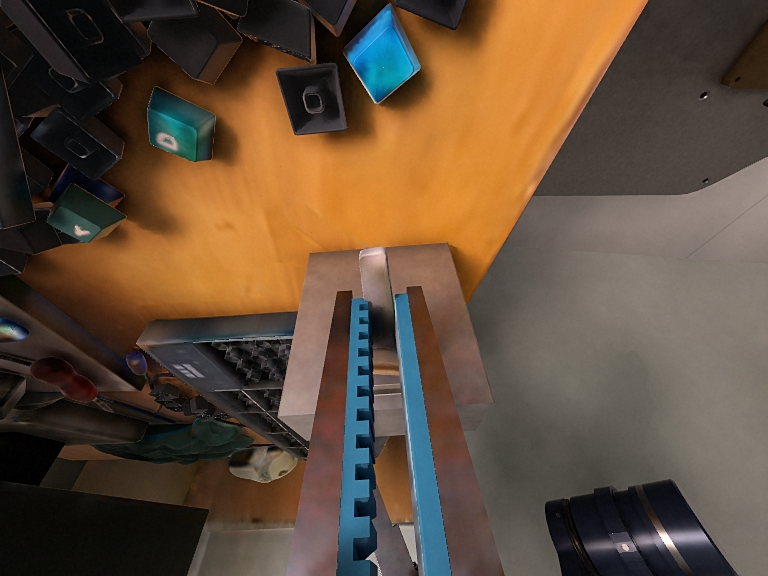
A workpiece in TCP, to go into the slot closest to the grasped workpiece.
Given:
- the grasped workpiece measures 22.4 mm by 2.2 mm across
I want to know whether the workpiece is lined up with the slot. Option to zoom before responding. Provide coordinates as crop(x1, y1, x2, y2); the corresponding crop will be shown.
crop(280, 220, 500, 440)
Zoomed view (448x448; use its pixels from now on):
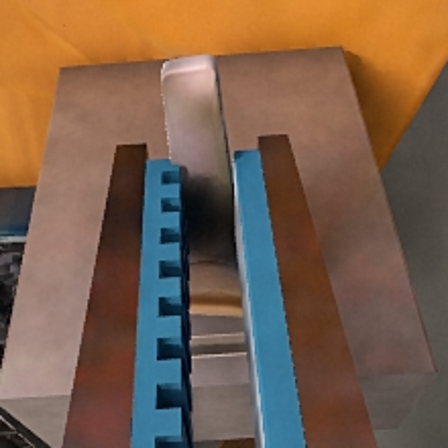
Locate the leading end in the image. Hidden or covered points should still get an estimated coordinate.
(219, 311)
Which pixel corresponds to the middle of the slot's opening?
(221, 345)
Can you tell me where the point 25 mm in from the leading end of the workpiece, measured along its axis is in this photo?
(212, 241)
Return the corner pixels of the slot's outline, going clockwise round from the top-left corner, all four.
(154, 340), (287, 332), (289, 349), (154, 358)
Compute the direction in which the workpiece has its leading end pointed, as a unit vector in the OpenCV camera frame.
[0.05, 0.63, 0.77]
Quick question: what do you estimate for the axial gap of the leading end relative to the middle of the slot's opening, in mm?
2 mm
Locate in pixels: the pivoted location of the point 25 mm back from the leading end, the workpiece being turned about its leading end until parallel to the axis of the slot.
(210, 239)
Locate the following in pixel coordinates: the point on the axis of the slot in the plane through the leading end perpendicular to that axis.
(220, 341)
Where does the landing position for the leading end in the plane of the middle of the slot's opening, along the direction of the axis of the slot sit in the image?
(219, 315)
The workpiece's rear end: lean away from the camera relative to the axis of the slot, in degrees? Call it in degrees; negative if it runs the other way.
-1
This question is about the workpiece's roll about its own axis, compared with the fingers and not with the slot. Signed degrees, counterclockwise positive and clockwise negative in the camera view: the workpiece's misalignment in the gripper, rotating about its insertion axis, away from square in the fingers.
-6°
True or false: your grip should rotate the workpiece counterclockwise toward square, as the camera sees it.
True
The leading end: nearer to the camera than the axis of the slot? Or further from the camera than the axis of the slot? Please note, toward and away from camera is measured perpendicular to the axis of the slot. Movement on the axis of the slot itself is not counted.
further
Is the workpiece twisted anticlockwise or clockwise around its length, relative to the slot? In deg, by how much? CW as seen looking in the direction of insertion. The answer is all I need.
clockwise, 6°
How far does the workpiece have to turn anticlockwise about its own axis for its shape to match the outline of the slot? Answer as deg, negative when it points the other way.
6
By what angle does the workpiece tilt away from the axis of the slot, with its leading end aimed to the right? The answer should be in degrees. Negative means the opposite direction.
-1
